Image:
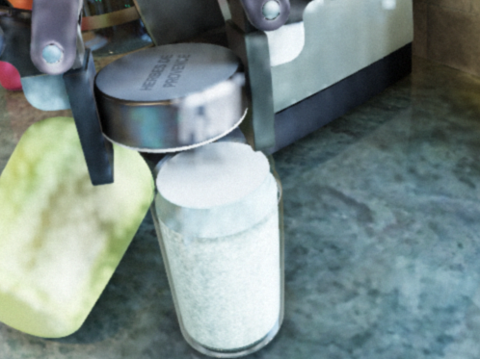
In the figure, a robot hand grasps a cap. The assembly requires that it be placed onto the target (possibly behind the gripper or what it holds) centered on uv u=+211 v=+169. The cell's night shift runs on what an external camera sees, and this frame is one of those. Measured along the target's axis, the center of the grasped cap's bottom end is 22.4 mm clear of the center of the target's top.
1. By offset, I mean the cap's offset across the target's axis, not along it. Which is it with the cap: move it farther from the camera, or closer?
Move it closer to the camera, 1.3 mm.
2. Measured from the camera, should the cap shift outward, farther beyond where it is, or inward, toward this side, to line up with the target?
Inward
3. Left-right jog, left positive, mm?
-8.6 mm
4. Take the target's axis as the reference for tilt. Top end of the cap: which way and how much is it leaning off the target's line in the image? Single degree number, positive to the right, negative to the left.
3.2°
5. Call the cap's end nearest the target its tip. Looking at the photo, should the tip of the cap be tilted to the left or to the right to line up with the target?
To the right.
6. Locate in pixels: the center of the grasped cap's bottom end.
[173, 112]
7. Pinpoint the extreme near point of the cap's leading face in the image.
[178, 152]
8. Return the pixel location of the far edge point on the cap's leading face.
[169, 83]
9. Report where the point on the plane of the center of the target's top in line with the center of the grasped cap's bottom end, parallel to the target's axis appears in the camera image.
[185, 172]
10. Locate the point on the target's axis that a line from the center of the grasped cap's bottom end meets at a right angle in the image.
[201, 108]
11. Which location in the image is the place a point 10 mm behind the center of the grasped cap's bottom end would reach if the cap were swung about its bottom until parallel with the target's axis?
[167, 82]
